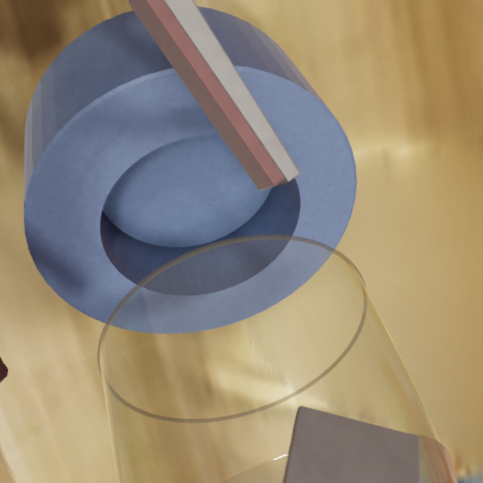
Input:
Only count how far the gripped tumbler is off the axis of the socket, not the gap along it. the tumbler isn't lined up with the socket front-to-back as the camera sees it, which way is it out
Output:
forward, toward the camera
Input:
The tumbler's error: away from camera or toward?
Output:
Toward the camera.
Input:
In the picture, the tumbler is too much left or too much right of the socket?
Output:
Too much left
